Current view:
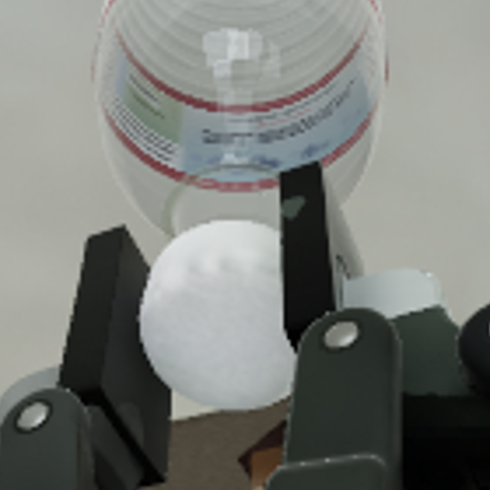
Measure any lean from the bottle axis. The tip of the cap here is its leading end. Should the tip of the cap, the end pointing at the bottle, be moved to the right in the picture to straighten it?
No

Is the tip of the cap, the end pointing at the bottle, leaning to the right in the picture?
Yes

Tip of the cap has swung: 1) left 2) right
2

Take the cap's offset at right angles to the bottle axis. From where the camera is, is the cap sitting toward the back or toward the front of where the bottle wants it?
front

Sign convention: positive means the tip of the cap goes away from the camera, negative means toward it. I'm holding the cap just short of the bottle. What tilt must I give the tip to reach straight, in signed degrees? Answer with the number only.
-18

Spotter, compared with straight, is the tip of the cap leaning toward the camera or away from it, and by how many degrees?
Away from the camera, 18°
